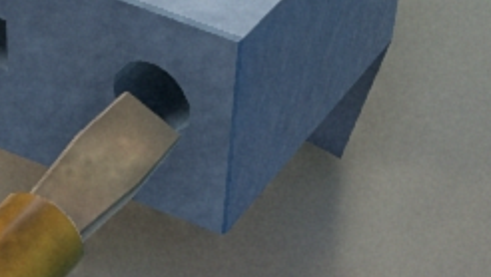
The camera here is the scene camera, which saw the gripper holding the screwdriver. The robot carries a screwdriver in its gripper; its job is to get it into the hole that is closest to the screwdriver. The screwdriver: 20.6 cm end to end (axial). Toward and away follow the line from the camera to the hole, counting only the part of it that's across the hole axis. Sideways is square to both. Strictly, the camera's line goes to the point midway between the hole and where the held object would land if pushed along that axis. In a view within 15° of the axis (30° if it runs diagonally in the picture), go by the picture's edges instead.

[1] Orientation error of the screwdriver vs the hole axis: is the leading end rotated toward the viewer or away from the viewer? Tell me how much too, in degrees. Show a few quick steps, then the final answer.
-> If it were straight, the screwdriver would be seen about 44° from end-on
It's seen about 53° from end-on
Its back end leans 53 - 44 = 9° away from the viewer, so its leading end points toward the viewer
Answer: 9° toward

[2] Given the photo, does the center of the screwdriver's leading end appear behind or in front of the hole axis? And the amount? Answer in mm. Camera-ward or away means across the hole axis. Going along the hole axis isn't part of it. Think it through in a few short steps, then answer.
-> Leading end at [152, 115], hole at [151, 100]
Gap along the axis ≈ 4.9 mm
Pushed straight in, it lands at [181, 86]
Its miss has a component of 30.5 px toward the viewer
Scale that way ≈ 8.55 px/mm
Offset = 30.5 / 8.55 = 3.6 mm
Answer: 3.6 mm in front

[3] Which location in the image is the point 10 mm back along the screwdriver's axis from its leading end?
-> [86, 190]

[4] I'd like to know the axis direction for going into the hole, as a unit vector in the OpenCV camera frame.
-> [0.41, -0.60, 0.69]

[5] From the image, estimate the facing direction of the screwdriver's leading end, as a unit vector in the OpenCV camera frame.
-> [0.46, -0.68, 0.56]

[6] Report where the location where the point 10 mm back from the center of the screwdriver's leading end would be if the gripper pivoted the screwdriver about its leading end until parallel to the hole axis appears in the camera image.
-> [90, 177]

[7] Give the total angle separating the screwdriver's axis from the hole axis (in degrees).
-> 9
